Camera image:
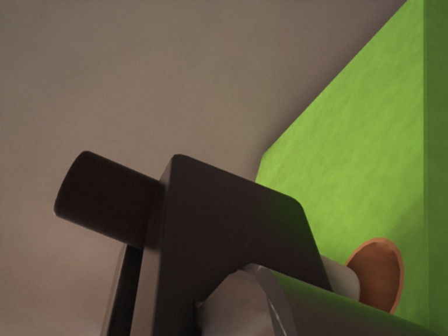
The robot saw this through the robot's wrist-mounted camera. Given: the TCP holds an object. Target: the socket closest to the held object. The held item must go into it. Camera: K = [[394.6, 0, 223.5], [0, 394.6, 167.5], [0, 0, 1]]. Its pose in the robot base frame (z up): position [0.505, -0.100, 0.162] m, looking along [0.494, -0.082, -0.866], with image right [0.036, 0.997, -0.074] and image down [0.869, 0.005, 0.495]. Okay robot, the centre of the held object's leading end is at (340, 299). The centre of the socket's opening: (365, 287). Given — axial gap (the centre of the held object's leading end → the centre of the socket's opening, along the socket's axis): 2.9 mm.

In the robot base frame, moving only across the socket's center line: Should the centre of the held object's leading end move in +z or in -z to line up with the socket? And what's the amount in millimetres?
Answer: -z, 1.5 mm
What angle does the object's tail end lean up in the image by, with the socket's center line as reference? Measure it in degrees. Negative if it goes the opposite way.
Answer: +1
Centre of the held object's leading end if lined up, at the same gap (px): (349, 280)
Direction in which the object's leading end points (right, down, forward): [0.88, 0.44, 0.20]
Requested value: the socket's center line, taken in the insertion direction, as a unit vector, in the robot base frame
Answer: [0.47, 0.88, 0.00]
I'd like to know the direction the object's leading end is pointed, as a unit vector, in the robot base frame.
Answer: [0.51, 0.86, -0.02]
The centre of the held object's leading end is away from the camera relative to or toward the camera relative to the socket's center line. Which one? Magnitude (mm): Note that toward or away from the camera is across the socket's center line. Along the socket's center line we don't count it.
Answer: Away, 0.6 mm
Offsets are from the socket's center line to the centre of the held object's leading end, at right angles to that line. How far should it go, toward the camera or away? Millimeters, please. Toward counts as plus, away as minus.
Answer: +0.6 mm
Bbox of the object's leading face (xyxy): [321, 269, 362, 331]
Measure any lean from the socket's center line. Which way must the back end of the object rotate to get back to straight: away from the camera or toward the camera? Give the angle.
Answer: Away from the camera, 2°
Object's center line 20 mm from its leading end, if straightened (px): (227, 250)
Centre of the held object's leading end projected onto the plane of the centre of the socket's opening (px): (356, 305)
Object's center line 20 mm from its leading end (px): (229, 248)
